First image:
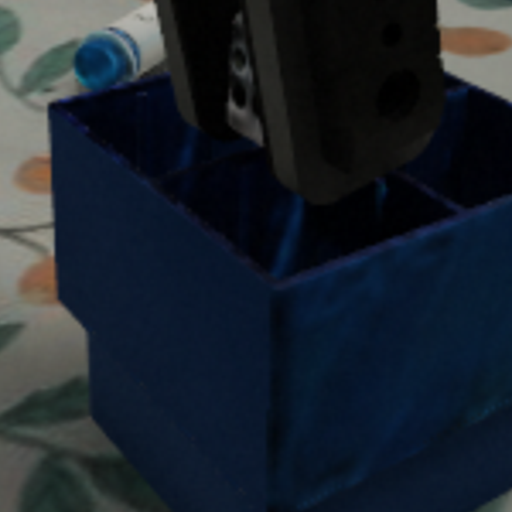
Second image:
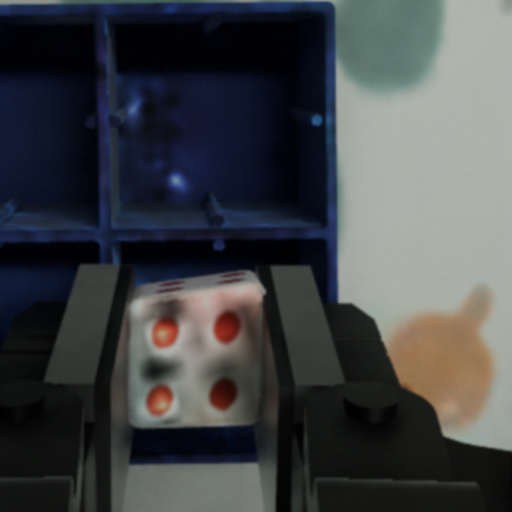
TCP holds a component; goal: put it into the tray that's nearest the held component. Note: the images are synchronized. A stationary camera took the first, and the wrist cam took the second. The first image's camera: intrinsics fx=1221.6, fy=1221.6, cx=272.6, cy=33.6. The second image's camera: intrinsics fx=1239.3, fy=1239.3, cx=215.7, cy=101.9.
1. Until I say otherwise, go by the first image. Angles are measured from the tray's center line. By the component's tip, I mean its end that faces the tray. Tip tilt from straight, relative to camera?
3° toward the camera.

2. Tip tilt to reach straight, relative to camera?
3° away from the camera.

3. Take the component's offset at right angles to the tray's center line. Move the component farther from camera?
No

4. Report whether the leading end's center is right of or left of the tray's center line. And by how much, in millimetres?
0.2 mm right

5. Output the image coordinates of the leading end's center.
(307, 137)

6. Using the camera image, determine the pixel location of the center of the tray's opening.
(303, 196)

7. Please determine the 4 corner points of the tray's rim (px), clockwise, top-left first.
(153, 181), (323, 131), (459, 212), (279, 279)

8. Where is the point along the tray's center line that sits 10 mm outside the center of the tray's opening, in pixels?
(306, 128)

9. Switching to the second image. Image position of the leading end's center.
(195, 335)

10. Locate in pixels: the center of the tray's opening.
(220, 347)

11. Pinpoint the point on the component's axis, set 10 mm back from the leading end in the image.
(196, 348)

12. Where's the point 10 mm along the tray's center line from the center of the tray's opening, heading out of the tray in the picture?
(224, 365)

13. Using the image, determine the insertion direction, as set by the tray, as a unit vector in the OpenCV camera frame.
[-0.04, -0.03, 1.00]

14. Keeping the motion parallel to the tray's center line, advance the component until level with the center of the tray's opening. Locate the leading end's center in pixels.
(194, 325)

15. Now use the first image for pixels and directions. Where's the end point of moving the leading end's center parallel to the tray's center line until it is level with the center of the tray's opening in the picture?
(306, 180)

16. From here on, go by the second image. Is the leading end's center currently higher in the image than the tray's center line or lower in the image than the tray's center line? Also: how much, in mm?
3.0 mm higher
